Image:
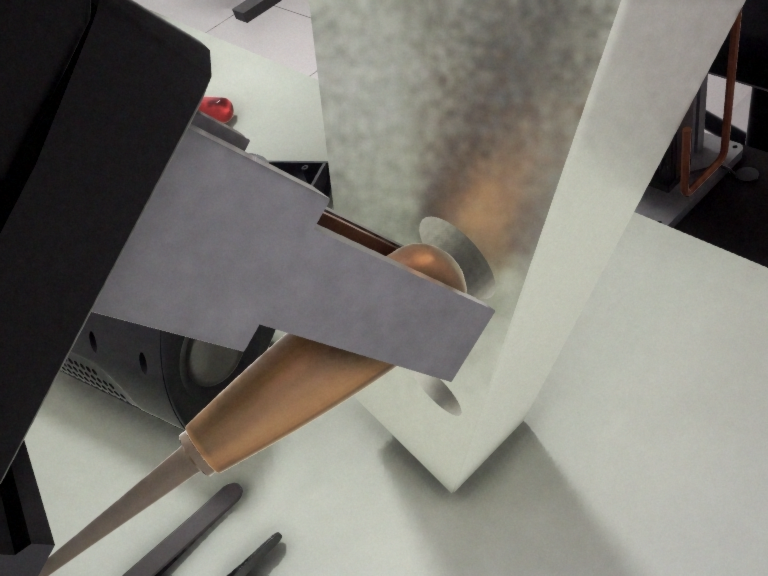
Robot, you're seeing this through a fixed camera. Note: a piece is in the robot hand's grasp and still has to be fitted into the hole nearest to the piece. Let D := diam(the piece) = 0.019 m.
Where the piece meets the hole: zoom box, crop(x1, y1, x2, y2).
crop(80, 100, 530, 550)
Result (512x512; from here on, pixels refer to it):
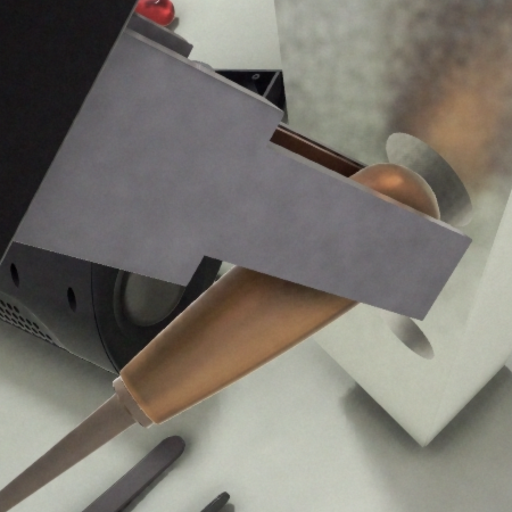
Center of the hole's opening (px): (428, 180)
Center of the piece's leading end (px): (426, 186)
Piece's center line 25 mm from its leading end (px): (314, 270)
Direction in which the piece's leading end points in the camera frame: [0.79, -0.58, 0.22]
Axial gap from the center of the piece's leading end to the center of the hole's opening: 1.2 mm
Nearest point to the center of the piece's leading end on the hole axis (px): (423, 184)
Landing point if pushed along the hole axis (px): (430, 182)
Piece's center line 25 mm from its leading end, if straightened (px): (324, 277)
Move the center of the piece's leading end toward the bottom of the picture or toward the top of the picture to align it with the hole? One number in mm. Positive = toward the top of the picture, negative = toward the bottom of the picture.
0.6
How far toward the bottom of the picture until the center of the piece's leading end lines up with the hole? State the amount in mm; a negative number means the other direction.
-0.6
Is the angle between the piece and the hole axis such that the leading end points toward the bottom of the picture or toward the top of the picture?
Down
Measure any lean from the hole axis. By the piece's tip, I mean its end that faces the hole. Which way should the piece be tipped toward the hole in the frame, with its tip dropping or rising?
rising
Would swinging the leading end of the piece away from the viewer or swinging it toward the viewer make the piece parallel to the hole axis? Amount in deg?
6 degrees away
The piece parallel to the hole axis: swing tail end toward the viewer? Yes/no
Yes
